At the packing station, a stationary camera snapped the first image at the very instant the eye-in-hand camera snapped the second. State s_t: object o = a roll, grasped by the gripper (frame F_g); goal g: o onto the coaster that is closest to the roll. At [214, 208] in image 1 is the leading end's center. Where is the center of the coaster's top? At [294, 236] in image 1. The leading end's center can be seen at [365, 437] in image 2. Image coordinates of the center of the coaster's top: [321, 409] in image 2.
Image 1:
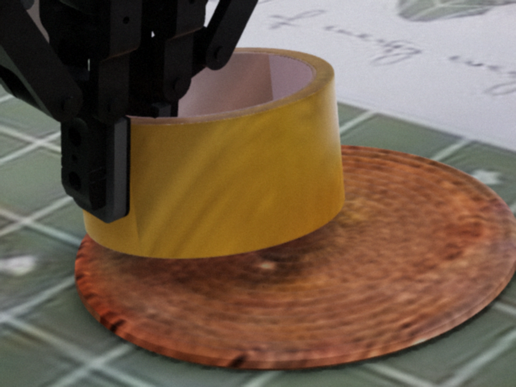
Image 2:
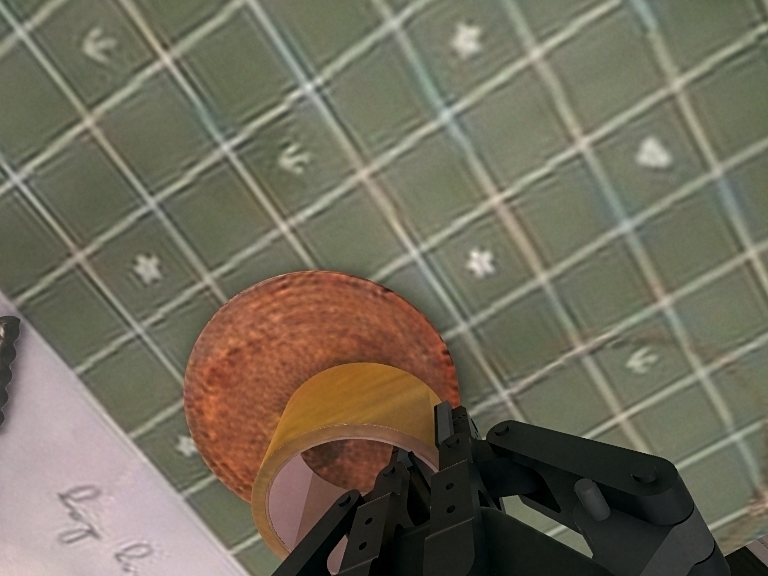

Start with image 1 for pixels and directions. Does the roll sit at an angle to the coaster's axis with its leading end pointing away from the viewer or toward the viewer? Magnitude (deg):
7° toward
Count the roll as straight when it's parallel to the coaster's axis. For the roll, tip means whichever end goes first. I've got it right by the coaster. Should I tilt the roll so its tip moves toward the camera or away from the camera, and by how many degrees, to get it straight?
Tip away from the camera, 7°
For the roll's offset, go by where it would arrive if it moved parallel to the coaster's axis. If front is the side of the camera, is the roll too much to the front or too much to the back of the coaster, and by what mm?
Too much to the back, 4.4 mm.
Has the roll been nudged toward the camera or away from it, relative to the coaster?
Away from it
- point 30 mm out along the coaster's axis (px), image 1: [288, 159]
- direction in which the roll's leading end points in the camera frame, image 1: [0.10, 0.94, 0.34]
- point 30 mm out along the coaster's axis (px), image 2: [310, 441]
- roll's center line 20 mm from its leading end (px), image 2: [363, 465]
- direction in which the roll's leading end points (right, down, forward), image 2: [0.02, -0.32, 0.95]
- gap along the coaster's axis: 11.5 mm
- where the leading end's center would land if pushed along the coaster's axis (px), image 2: [366, 425]
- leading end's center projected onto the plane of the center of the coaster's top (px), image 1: [217, 237]
